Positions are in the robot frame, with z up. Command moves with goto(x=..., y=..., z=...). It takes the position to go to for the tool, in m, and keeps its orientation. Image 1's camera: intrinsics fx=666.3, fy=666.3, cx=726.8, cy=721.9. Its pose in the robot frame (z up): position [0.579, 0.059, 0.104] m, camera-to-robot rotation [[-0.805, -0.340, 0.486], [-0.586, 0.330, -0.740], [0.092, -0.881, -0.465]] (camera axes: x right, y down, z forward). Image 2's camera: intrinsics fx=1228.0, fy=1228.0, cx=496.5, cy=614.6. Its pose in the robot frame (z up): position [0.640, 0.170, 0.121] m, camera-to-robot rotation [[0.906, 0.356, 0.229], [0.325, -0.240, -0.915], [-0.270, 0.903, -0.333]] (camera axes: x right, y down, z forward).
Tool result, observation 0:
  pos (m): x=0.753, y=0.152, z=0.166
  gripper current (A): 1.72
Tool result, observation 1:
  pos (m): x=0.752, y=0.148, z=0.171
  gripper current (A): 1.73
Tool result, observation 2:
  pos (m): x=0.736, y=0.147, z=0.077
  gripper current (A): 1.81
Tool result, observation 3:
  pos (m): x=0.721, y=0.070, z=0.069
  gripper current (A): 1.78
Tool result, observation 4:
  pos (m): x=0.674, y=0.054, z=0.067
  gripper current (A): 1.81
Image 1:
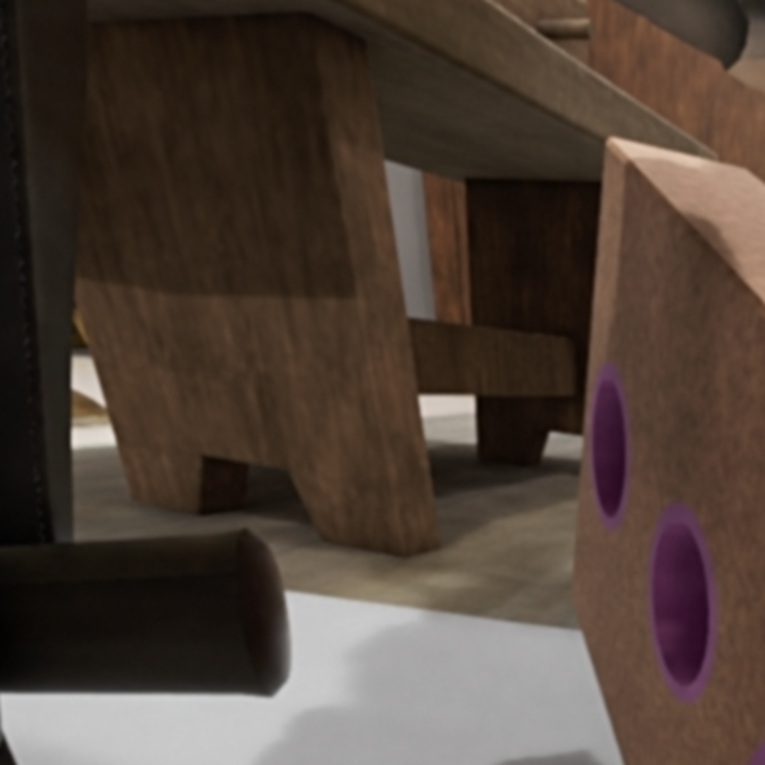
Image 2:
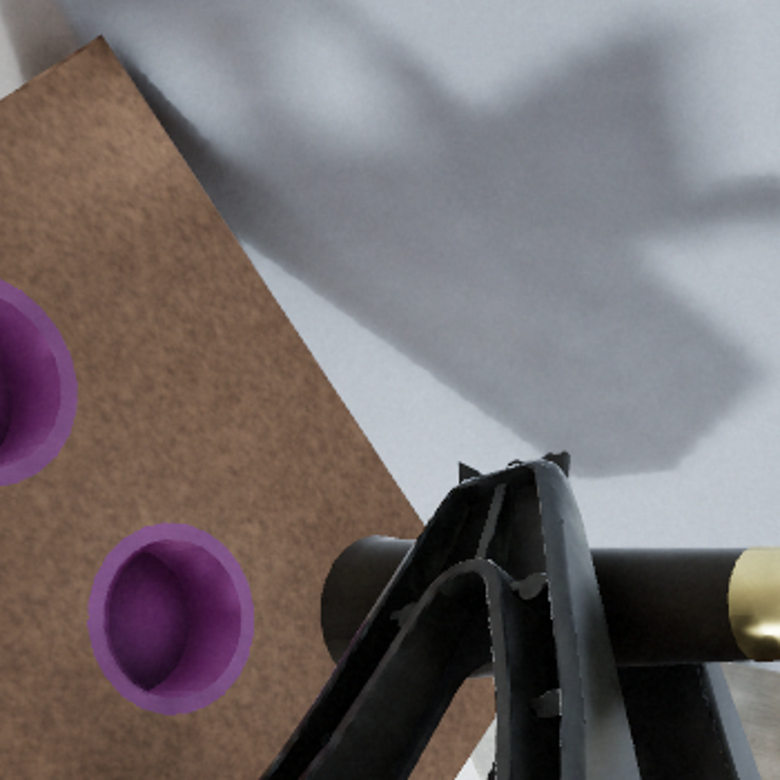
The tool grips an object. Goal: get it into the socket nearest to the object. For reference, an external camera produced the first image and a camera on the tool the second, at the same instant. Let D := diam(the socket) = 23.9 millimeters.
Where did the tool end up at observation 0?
x=0.753, y=0.152, z=0.166
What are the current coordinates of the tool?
x=0.674, y=0.054, z=0.067
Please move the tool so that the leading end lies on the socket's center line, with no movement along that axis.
goto(x=0.677, y=0.052, z=0.065)
